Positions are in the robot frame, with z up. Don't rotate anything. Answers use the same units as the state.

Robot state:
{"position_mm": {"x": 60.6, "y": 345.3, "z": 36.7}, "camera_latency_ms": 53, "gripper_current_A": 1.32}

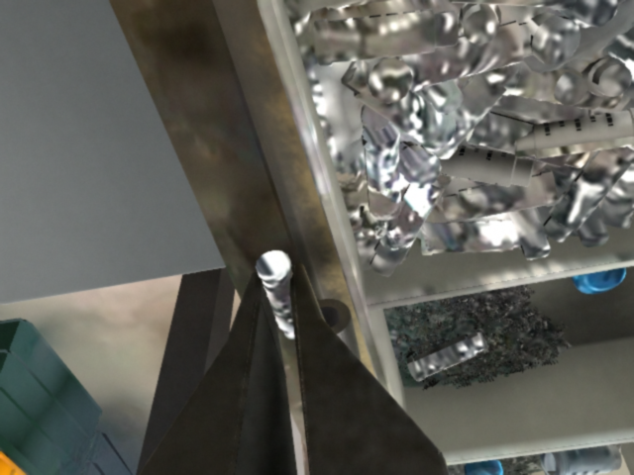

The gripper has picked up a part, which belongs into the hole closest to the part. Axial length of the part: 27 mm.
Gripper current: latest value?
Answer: 1.32 A
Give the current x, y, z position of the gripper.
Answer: {"x": 60.6, "y": 345.3, "z": 36.7}
